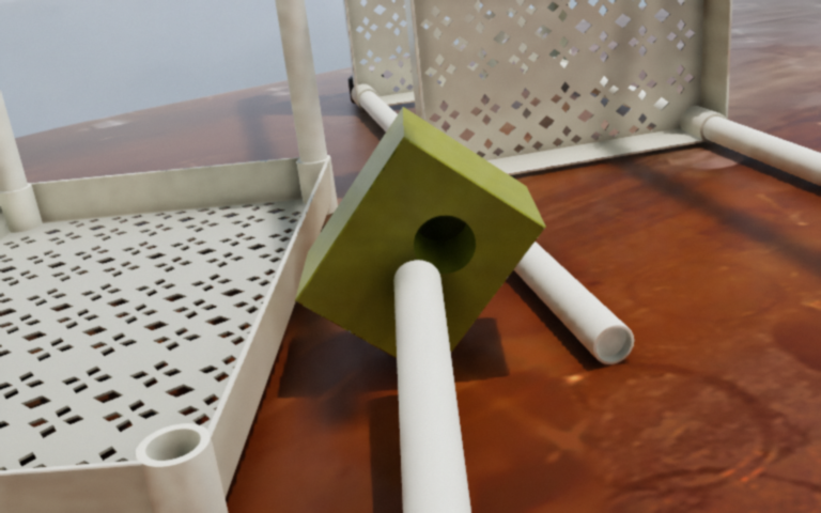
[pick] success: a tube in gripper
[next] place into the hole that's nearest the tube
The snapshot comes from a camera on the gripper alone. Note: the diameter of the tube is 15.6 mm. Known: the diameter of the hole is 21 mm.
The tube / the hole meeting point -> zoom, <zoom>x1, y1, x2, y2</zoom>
<zoom>270, 190, 510, 430</zoom>
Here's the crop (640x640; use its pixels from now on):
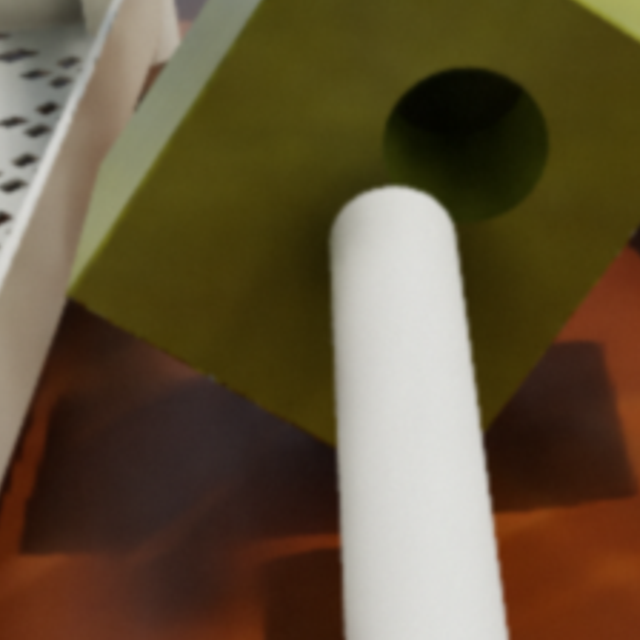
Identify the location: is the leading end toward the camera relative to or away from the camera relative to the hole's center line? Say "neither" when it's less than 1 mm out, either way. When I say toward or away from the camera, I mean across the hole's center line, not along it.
Away
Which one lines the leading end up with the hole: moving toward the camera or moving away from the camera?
Toward
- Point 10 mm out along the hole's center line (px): (470,175)
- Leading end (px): (392,239)
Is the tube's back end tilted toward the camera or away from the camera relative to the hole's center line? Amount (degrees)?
Away, 9°
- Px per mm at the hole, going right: 7.9
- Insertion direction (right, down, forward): [-0.01, -0.37, 0.93]
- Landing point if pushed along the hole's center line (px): (391,219)
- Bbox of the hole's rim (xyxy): [382, 68, 548, 222]
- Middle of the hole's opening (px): (465,146)
